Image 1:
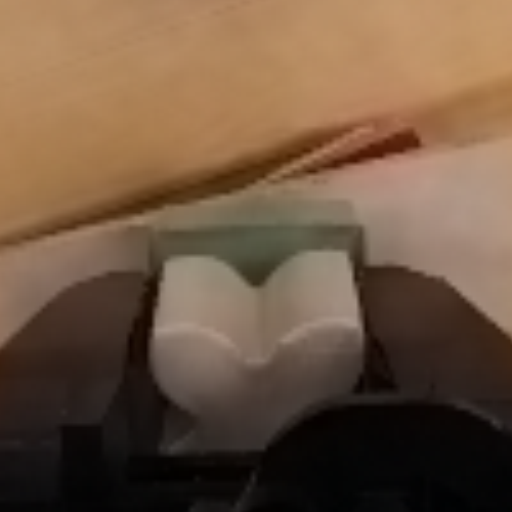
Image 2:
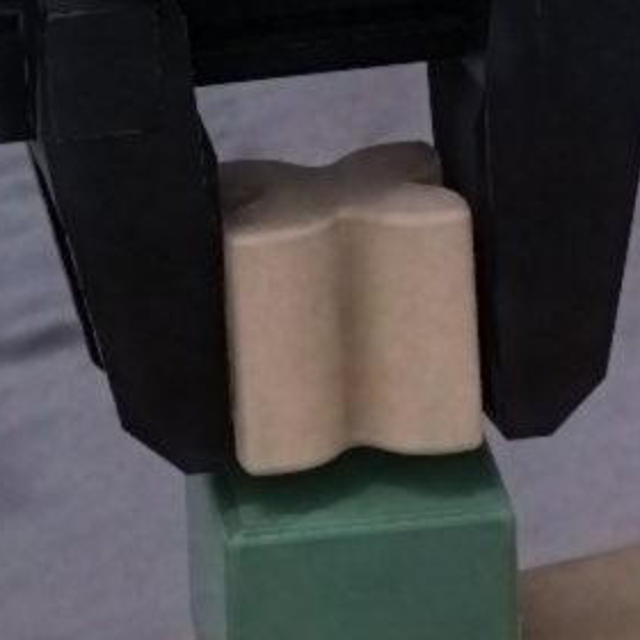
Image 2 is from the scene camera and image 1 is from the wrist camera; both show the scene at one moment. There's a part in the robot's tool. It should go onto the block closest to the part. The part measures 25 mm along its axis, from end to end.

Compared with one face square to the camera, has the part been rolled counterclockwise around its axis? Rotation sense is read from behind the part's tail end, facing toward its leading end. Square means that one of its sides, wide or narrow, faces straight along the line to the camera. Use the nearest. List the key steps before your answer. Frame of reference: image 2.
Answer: Across its leading end, its midline runs from [226, 438] to [467, 411]
Square to the camera, that would run from [224, 432] to [469, 416]
So it's rolled about 8° counterclockwise
So: Yes
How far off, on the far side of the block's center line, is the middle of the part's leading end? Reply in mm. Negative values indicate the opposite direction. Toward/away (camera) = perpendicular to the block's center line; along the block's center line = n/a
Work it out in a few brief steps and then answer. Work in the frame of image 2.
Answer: Image 2: leading end at [347, 424], block at [344, 445]
Image 1: leading end at [258, 337], block at [260, 333]
Let g be the gap along the axis, d the offset away from image 2's camera, and s the offset to the right in image 2
s ≈ 0.3 mm
In image 2 it looks 2.1 mm out along the axis: 0.86 g + 0.52 d = 2.1
In image 1 it looks 0.6 mm out along the axis: 0.22 g + 0.97 d - 0.08 s = 0.6
Solving: g = 2.4 mm, d = 0.1 mm
So: 0.1
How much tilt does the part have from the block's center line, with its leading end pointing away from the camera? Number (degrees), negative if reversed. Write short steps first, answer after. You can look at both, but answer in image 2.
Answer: If it were straight, the part would be seen about 59° from end-on
It's seen about 69° from end-on
Its tail end leans 69 - 59 = 10° away from the camera, so its leading end points toward the camera
So: -10
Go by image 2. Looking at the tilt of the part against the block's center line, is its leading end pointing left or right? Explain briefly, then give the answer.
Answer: Leading end at [347, 424]
20 mm back along its center line: [334, 235]
If it were straight, that would be at [342, 249]
The difference has a component of 7.5 px left
At about 10.19 px/mm, that's 7.5 / 10.19 = 0.7 mm
Its tail end leans asin(0.7 / 20) = 2° that way, so its leading end points right
So: Right
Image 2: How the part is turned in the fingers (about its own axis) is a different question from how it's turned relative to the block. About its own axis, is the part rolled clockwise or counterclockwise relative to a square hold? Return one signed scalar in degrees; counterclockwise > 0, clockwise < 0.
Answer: -1
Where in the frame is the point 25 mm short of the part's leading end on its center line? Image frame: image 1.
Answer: [258, 423]
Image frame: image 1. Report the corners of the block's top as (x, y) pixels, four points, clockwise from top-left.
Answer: [148, 230], [366, 223], [371, 436], [158, 439]
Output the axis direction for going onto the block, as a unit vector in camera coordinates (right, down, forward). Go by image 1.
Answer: [0.11, -0.14, 0.98]
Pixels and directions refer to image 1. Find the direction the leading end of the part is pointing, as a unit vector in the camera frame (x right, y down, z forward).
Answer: [0.09, -0.31, 0.94]
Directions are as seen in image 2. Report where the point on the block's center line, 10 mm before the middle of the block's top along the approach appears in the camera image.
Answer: [342, 359]
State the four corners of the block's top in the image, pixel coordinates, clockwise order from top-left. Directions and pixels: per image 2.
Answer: [181, 389], [458, 359], [514, 504], [225, 536]
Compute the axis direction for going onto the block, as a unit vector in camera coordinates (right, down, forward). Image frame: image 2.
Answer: [0.01, 0.85, 0.52]
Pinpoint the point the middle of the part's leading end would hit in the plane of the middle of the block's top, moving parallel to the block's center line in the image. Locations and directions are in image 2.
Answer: [347, 445]
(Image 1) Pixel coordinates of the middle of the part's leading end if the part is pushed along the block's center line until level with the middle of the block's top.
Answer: [258, 333]
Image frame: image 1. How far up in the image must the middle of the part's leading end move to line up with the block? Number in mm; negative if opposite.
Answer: 0.0
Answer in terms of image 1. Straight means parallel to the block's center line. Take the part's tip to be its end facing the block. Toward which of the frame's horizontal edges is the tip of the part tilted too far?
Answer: Toward the top edge
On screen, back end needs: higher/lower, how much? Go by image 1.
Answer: Higher, 10°
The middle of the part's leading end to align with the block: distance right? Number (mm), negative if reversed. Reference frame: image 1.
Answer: 0.3
